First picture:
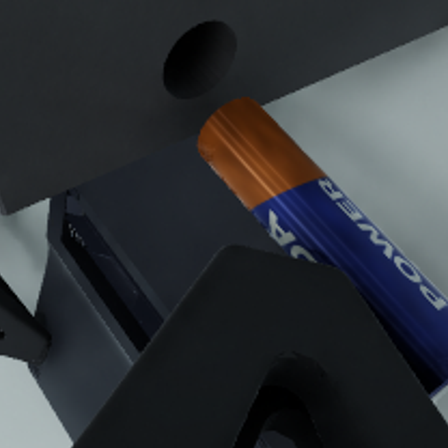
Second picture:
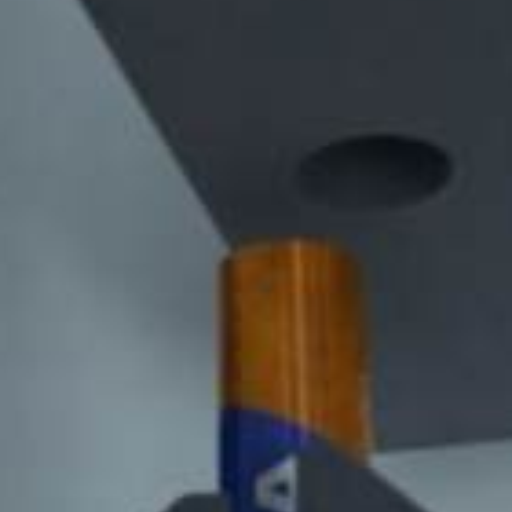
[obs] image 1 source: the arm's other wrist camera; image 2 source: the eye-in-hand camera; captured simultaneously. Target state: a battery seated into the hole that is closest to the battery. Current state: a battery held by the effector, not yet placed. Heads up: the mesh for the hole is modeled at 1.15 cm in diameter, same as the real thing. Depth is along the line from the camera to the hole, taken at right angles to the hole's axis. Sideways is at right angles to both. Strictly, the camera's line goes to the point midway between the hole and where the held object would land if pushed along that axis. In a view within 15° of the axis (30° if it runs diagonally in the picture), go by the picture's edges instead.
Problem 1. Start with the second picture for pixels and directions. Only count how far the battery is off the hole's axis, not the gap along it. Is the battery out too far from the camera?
Yes
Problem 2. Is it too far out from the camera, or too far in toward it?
Too far out from the camera, 1.6 mm.
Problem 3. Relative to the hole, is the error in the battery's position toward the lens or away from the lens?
Away from the lens
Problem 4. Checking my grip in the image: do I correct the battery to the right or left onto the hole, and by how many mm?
Right, 6.4 mm
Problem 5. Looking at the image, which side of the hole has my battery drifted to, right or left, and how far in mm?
Left, 6.4 mm
